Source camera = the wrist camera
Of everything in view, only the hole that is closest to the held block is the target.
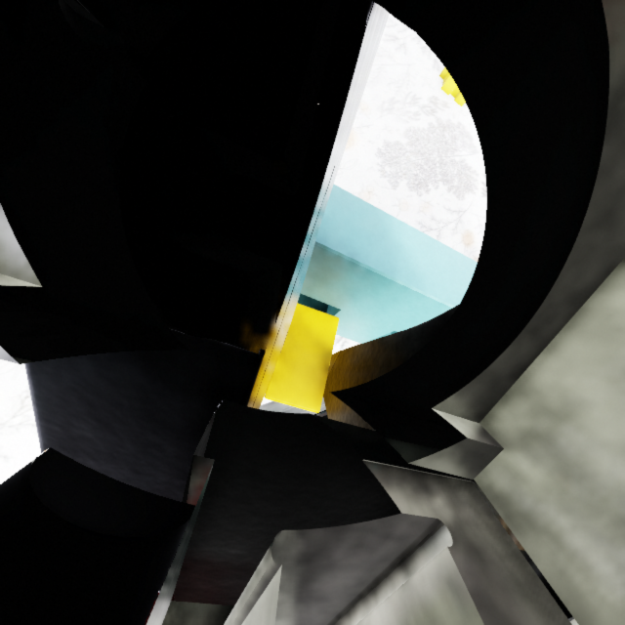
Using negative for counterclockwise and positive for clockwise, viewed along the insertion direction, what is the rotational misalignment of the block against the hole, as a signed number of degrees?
-4°
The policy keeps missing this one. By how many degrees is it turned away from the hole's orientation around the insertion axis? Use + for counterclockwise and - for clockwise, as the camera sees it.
4°
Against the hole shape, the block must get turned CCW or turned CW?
CW
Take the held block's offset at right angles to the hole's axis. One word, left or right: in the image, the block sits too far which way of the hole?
right
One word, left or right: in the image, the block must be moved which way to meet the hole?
left
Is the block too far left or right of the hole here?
right
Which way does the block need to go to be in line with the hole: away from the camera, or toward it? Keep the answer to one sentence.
It needs to go toward the camera.
